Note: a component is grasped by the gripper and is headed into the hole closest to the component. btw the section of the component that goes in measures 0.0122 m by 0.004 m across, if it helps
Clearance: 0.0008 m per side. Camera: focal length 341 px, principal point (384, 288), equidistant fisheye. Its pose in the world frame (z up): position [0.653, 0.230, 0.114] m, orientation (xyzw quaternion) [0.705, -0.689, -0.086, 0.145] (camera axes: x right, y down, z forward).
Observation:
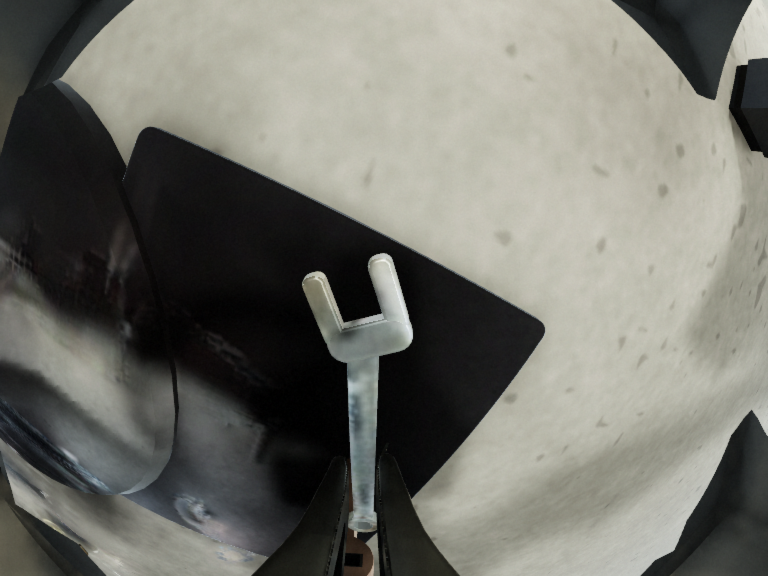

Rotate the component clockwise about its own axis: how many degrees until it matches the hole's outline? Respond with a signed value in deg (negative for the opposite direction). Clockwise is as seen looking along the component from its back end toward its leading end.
0
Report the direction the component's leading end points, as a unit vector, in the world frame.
[-1.00, -0.01, -0.09]
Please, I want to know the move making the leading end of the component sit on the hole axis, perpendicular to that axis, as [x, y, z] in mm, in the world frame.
[0.0, 8.9, 9.1]
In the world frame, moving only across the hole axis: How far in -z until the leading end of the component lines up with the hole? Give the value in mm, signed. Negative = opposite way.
-9.1
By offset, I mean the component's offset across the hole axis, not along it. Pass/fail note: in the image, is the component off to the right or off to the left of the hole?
Off to the right
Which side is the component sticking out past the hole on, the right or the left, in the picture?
right
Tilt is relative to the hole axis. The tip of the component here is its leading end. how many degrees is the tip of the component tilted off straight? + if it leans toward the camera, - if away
-5°
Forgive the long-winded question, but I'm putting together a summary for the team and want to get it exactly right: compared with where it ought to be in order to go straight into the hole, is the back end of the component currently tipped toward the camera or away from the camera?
Toward
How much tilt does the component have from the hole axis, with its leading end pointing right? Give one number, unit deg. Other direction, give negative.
+1
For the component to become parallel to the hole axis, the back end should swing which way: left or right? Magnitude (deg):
1° right
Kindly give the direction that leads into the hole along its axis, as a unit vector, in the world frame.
[-1.00, 0.00, 0.00]
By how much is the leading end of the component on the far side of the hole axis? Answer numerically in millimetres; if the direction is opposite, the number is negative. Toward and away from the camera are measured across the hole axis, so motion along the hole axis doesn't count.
+8.9
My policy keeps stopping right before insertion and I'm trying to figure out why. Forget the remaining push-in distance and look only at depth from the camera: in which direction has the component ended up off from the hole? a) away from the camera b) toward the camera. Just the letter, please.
a
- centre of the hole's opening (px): (342, 559)
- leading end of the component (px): (363, 527)
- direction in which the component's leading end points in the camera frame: [-0.03, 0.91, 0.40]
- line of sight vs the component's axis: 26°
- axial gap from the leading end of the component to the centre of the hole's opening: 11.3 mm
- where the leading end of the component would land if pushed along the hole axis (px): (363, 540)
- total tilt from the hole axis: 5°
